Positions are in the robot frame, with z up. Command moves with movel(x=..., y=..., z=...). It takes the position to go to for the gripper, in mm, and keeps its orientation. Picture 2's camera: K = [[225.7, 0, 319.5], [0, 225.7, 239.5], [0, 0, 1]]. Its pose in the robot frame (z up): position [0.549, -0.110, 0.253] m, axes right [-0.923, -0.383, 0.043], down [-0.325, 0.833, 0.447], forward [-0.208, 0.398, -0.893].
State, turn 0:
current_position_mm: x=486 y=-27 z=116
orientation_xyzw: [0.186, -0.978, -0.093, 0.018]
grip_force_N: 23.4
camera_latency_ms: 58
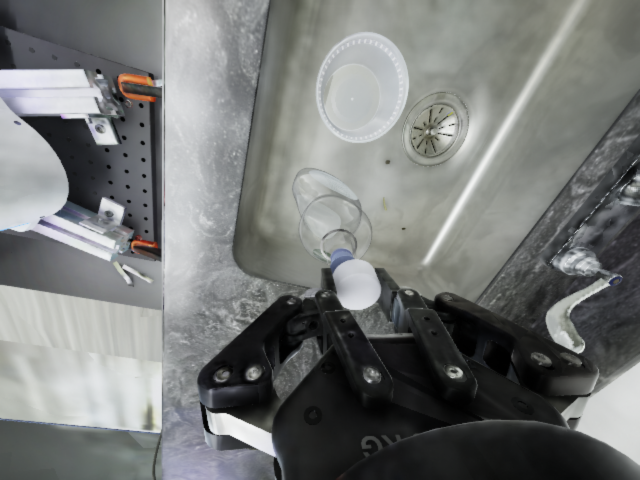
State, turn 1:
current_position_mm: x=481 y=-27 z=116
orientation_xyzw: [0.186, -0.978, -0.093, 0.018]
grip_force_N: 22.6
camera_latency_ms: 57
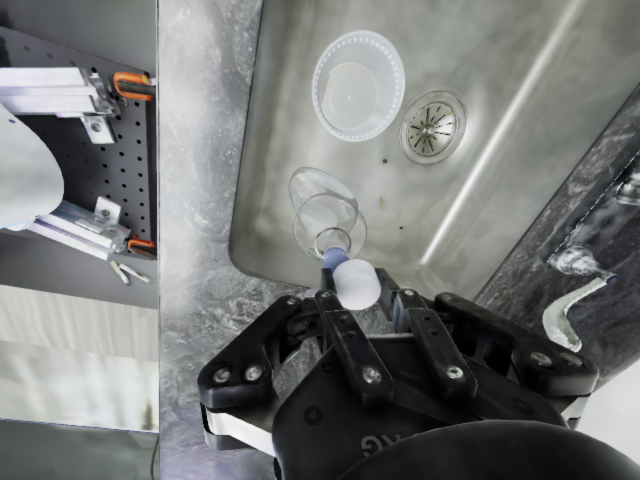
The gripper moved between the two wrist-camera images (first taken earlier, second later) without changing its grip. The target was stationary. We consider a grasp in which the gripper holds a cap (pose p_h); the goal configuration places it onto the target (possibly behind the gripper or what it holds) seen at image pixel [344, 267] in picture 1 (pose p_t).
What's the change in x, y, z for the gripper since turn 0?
x=-5 y=0 z=0
